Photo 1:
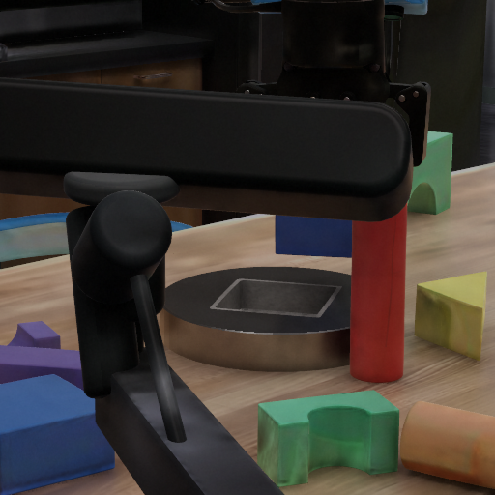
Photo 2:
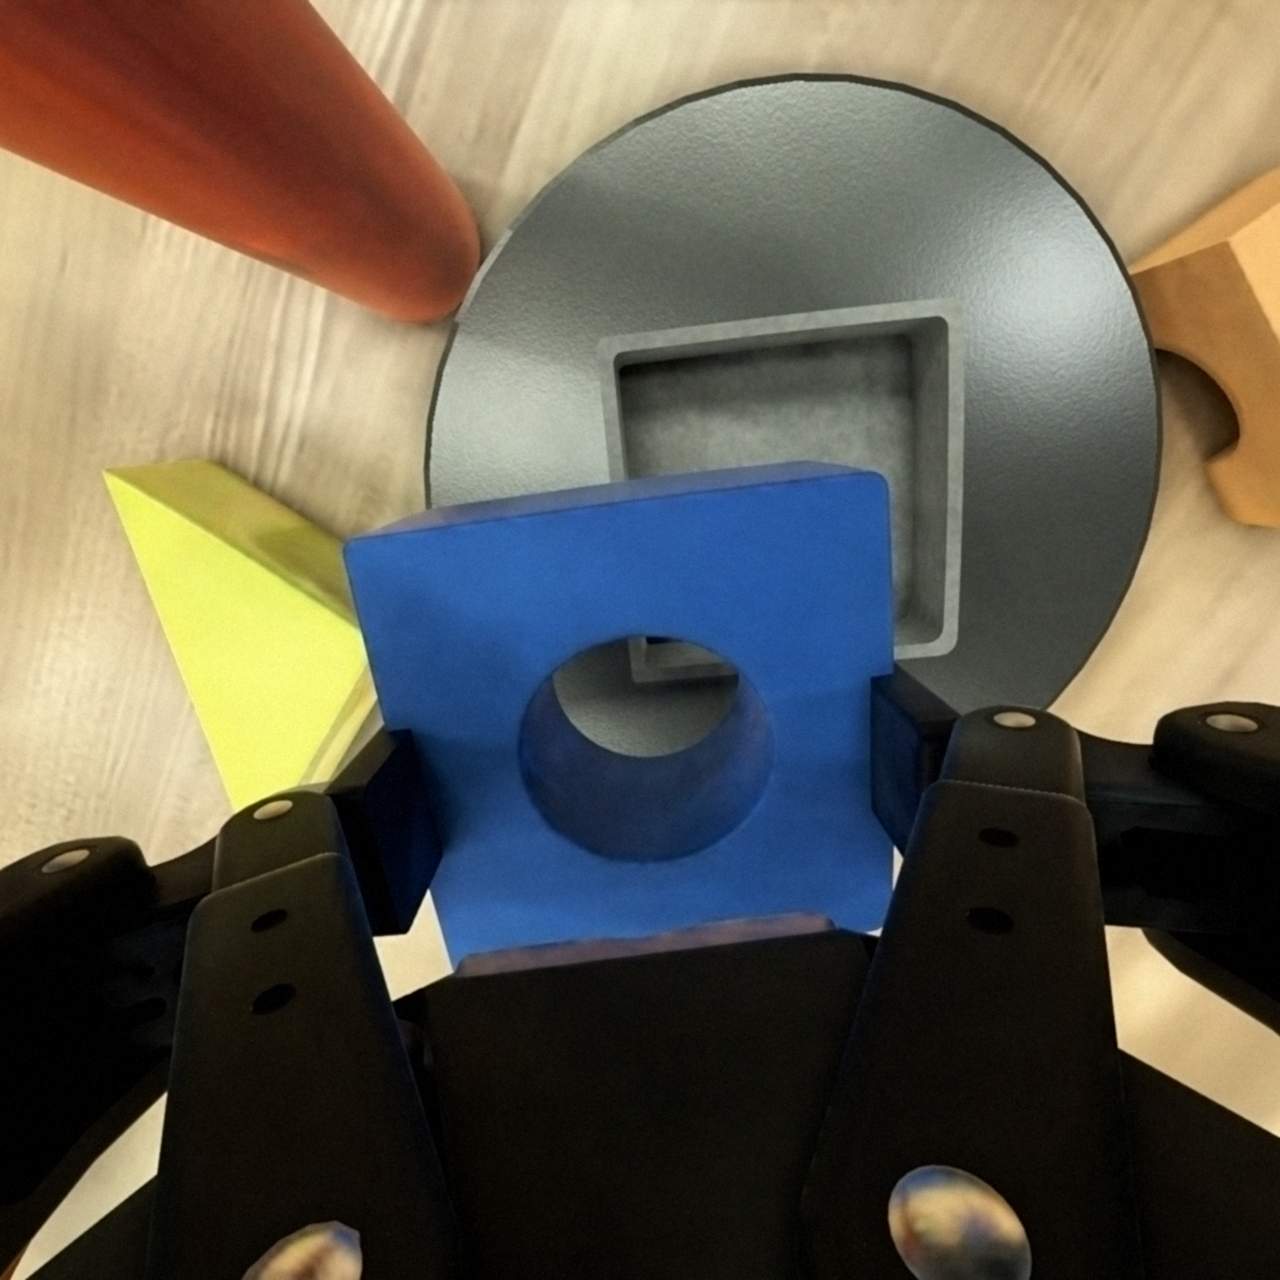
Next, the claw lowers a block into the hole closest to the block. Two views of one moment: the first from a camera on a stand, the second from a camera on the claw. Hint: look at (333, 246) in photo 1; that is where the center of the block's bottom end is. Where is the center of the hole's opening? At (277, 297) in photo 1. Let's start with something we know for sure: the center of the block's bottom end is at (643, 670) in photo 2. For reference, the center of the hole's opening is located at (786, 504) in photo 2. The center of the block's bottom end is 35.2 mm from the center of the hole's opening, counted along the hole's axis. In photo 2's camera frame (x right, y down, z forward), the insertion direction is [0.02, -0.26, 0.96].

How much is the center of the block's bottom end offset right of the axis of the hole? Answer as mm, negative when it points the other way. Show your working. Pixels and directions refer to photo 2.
Leading end at (643, 670), hole at (786, 504)
Gap along the axis ≈ 35.2 mm
Pushed straight in, it lands at (646, 627)
Its miss has a component of 136.3 px left
Scale that way ≈ 4.04 px/mm
Offset = 136.3 / 4.04 = 33.7 mm
So: -33.7
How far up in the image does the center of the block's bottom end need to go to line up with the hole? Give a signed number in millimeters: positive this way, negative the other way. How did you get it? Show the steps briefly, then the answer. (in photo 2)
Leading end at (643, 670), hole at (786, 504)
Gap along the axis ≈ 35.2 mm
Pushed straight in, it lands at (646, 627)
Its miss has a component of 124.1 px down in the image
Scale that way ≈ 4.01 px/mm
Offset = 124.1 / 4.01 = 30.9 mm
So: 30.9
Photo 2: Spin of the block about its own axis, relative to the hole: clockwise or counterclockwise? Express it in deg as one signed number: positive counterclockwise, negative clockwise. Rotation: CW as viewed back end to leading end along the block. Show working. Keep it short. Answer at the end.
Across its leading end, its midline runs from (461, 692) to (829, 647)
Matched to the hole, that would run from (460, 688) to (829, 652)
So it's rolled about 1° counterclockwise
So: 1
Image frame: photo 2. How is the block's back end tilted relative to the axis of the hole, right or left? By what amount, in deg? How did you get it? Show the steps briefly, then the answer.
Leading end at (643, 670)
30 mm back along its center line: (644, 734)
If it were straight, that would be at (640, 727)
The difference has a component of 4.4 px right
At about 6.18 px/mm, that's 4.4 / 6.18 = 0.7 mm
Its back end leans asin(0.7 / 30) = 1° that way, so its leading end points left
So: Right, 1 deg
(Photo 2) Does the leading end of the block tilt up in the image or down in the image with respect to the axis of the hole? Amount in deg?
Up, 2 deg
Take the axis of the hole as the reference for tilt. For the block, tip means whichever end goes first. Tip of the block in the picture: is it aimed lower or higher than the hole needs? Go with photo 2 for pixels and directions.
higher
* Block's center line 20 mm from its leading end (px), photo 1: (333, 220)
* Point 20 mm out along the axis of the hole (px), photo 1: (277, 271)
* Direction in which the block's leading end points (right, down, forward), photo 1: [0.00, 0.98, 0.21]
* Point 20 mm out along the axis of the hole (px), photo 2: (803, 510)
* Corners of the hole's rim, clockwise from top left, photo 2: (610, 352), (950, 312), (945, 642), (644, 669)
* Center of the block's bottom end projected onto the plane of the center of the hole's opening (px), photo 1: (332, 291)
